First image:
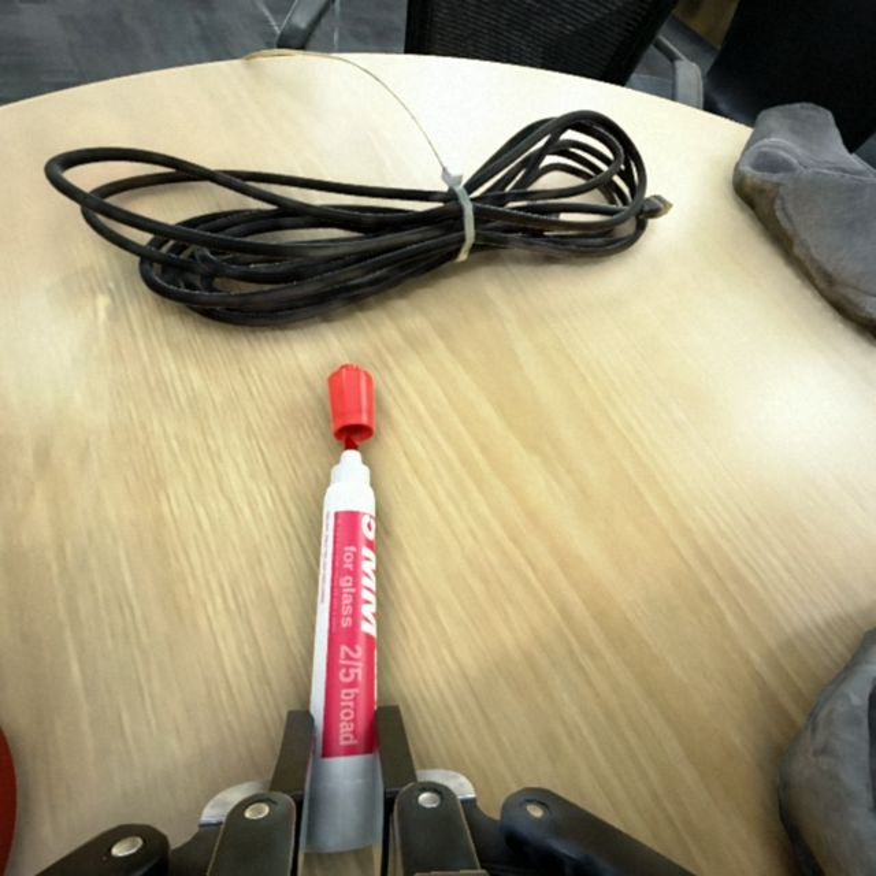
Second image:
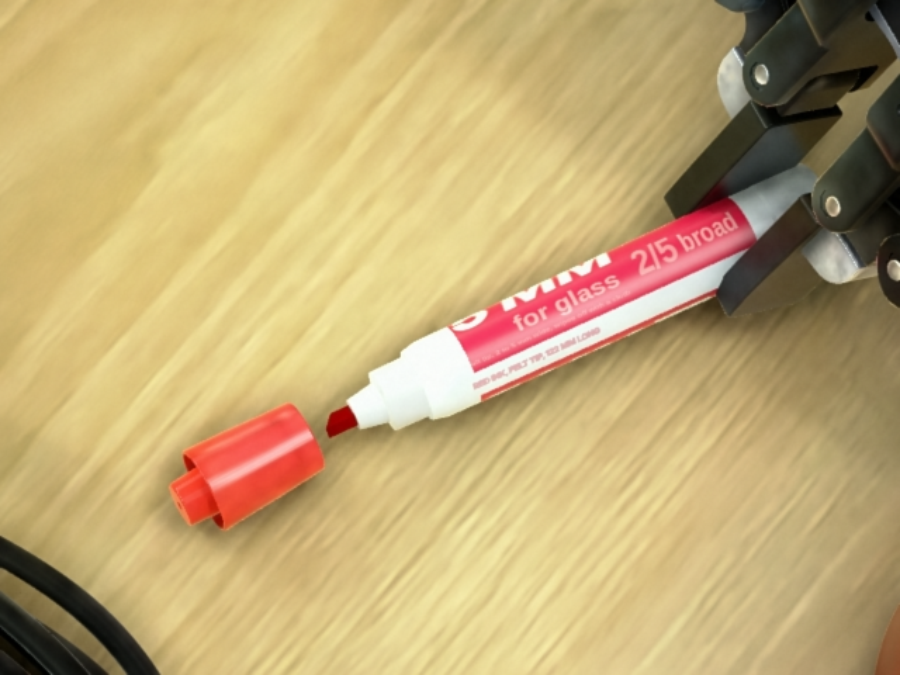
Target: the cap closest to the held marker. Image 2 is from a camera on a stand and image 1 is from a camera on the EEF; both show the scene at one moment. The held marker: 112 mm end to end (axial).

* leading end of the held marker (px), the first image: [349, 438]
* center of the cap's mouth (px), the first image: [353, 433]
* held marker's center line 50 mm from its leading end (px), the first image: [345, 579]
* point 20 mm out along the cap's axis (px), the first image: [357, 483]
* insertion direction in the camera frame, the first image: [-0.14, -0.87, 0.48]
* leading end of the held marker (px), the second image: [325, 430]
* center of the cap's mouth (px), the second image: [306, 435]
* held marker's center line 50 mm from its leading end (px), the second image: [549, 327]
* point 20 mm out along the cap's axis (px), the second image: [392, 388]
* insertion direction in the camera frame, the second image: [-0.86, 0.47, -0.23]
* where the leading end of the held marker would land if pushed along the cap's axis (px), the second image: [310, 438]
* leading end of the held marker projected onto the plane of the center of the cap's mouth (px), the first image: [349, 430]

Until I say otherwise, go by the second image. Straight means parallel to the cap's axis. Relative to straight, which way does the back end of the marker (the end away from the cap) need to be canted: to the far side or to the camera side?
Far side

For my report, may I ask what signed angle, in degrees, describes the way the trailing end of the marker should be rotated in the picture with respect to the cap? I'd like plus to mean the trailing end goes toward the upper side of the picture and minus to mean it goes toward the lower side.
+4°

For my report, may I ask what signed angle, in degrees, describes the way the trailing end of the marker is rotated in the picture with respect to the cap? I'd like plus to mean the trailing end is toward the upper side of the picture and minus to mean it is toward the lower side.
-4°

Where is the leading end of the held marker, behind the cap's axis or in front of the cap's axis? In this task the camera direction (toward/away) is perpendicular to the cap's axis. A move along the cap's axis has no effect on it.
in front

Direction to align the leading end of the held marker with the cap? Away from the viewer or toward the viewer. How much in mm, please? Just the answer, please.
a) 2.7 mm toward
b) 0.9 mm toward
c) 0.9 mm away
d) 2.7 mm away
d
